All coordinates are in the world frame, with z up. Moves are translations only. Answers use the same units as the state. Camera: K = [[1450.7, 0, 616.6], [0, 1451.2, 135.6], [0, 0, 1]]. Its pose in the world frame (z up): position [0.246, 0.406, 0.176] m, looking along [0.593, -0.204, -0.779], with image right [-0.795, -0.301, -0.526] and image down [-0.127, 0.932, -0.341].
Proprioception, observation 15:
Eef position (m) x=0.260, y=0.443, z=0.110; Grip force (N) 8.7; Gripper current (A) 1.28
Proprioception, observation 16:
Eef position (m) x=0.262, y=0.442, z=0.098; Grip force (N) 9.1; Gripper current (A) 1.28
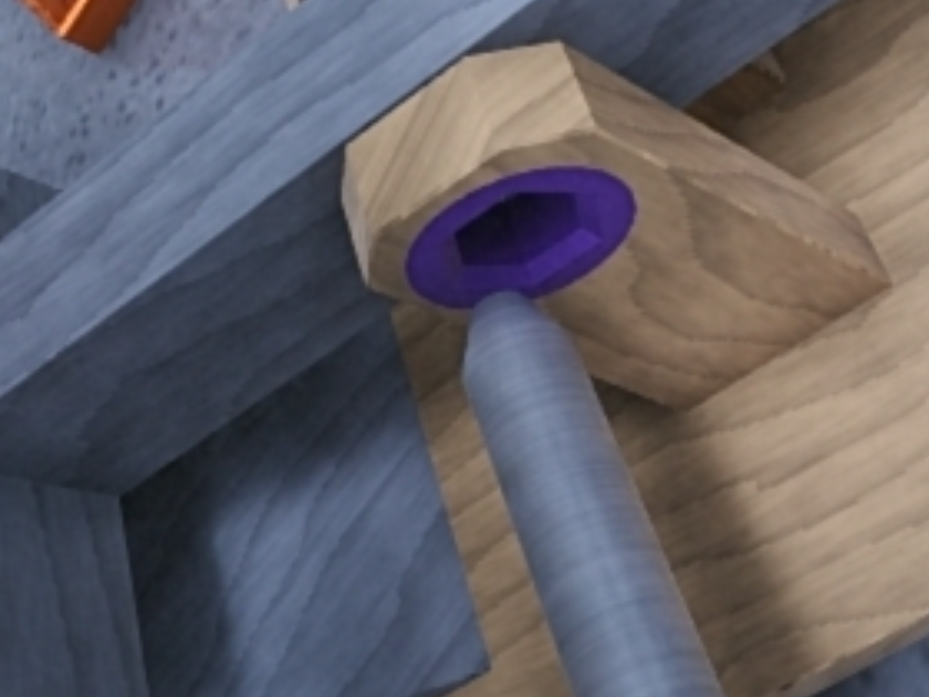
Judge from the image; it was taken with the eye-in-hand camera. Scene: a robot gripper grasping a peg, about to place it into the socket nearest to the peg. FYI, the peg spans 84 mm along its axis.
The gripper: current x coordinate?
0.262 m
